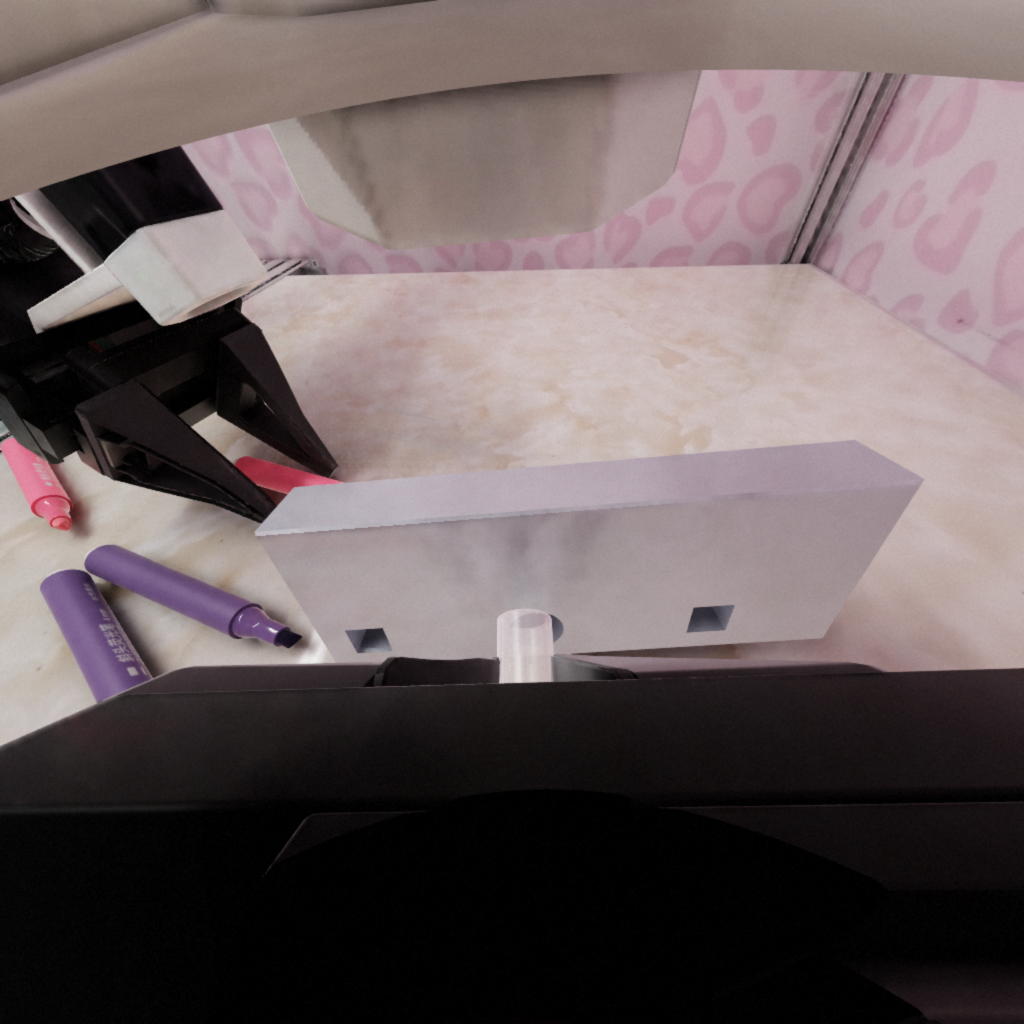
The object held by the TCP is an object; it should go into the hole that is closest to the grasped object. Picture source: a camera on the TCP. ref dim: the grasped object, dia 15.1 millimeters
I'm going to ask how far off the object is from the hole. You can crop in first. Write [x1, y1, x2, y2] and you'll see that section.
[430, 520, 630, 720]
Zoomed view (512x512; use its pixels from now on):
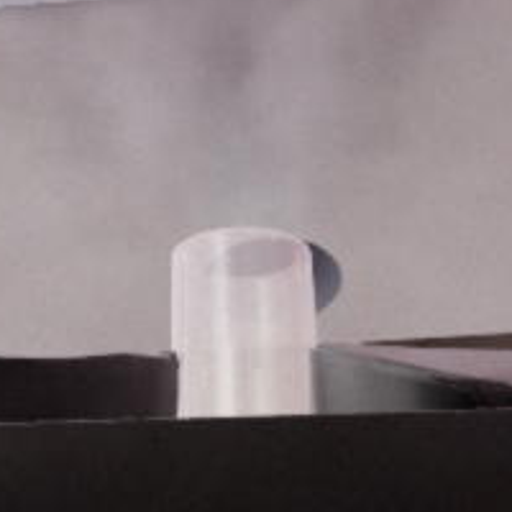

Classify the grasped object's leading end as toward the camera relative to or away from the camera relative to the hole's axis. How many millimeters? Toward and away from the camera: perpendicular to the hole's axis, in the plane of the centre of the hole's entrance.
Toward, 12 mm

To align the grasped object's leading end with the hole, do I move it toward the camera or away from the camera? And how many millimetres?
Away, 12 mm
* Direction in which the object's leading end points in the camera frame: [-0.01, -0.78, 0.62]
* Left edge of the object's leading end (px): (172,257)
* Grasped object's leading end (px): (241,255)
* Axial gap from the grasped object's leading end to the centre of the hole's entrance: 5 mm
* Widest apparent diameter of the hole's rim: 140 px
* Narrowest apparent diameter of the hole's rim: 87 px

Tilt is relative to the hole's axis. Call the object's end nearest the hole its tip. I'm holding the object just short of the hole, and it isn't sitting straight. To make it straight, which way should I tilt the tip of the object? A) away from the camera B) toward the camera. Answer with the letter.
A
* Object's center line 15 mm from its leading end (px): (245,401)
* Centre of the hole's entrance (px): (271,282)
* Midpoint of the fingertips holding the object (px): (246,428)
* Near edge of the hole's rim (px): (269,236)
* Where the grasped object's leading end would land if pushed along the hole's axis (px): (239,218)
